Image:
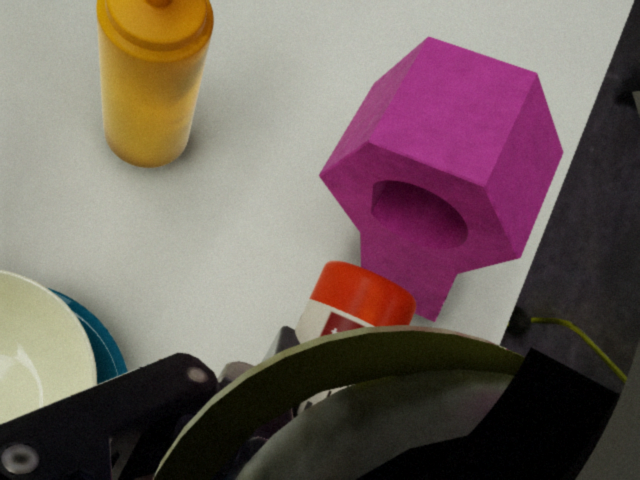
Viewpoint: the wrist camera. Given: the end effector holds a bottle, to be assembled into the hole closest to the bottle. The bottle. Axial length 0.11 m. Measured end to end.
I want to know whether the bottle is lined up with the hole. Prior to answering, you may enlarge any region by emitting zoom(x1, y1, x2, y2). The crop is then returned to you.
zoom(220, 90, 590, 460)
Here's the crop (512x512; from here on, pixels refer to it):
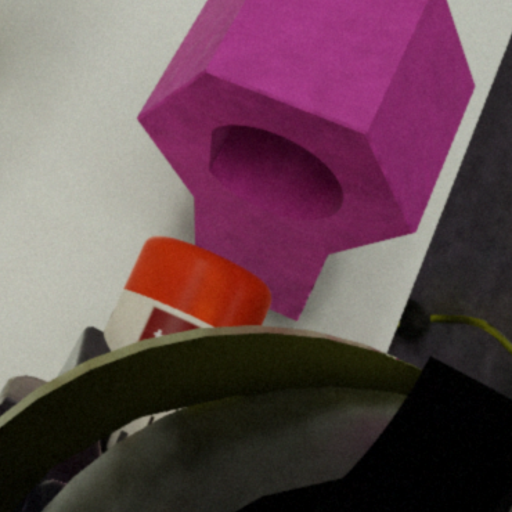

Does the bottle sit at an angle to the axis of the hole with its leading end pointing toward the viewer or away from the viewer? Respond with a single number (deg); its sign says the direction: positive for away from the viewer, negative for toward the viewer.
-13

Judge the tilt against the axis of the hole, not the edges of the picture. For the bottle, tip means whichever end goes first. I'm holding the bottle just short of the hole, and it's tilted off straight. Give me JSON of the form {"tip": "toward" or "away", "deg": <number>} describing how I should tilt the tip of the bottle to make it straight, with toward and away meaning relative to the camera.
{"tip": "away", "deg": 13}

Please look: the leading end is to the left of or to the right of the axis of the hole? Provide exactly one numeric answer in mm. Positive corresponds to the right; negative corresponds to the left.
-3.2

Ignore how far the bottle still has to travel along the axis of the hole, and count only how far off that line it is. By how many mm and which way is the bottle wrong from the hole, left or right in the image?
3.2 mm left

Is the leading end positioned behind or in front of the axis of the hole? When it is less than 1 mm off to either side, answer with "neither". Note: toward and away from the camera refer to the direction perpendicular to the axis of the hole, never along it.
In front

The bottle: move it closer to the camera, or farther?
Farther

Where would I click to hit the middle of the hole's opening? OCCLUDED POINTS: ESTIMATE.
(269, 174)

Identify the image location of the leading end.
(210, 261)

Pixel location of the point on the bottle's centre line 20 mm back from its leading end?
(174, 341)

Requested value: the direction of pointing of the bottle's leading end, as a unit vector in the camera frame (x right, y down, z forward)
[0.41, -0.89, 0.18]

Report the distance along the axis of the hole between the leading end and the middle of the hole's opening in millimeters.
28.6 mm

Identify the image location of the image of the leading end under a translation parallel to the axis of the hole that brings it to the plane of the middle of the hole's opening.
(260, 163)

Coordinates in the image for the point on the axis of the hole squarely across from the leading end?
(220, 271)

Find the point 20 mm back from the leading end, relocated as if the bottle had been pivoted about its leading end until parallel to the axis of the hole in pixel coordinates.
(171, 336)
